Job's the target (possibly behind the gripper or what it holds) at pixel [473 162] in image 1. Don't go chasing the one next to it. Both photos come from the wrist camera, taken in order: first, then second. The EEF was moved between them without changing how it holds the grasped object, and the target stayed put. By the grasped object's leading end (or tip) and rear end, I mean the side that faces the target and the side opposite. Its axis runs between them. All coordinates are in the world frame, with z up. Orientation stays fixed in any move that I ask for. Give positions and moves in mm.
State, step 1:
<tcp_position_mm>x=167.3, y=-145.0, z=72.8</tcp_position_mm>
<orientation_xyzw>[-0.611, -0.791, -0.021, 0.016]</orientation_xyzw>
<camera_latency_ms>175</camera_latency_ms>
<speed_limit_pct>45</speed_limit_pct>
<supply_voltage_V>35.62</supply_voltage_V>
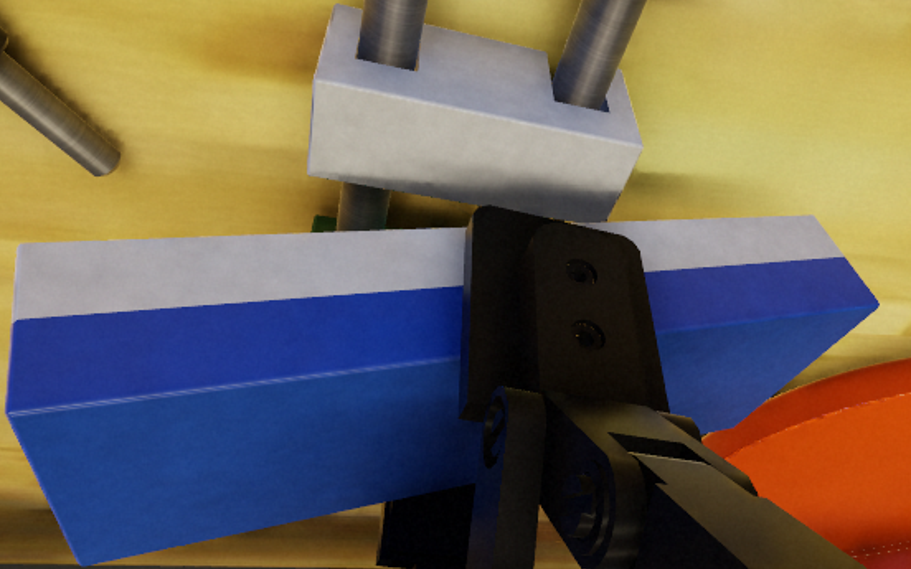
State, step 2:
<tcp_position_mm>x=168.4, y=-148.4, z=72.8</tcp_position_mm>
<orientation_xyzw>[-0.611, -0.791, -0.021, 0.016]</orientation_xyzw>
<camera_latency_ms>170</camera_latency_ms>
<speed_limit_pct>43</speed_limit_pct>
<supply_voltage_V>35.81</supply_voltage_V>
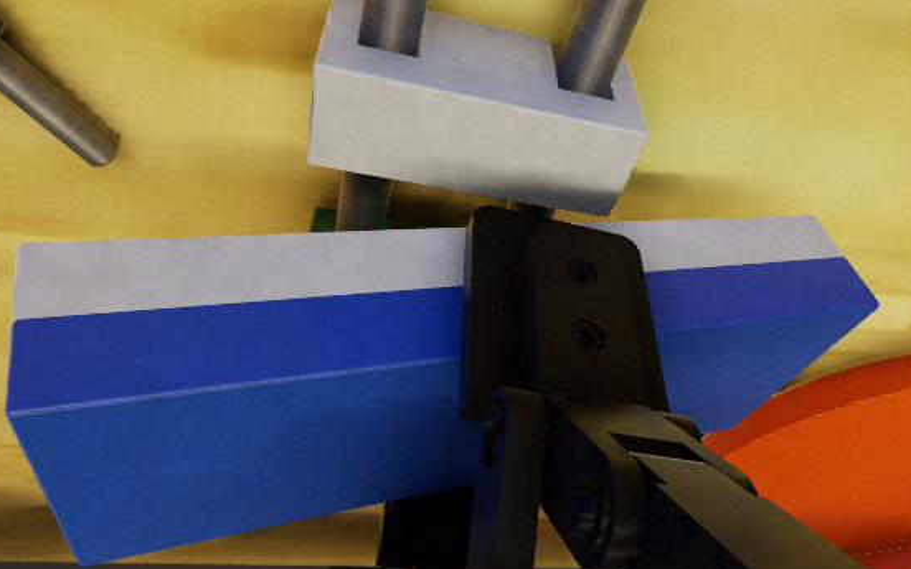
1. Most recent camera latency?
170 ms
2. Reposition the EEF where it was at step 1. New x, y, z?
x=167.3, y=-145.0, z=72.8
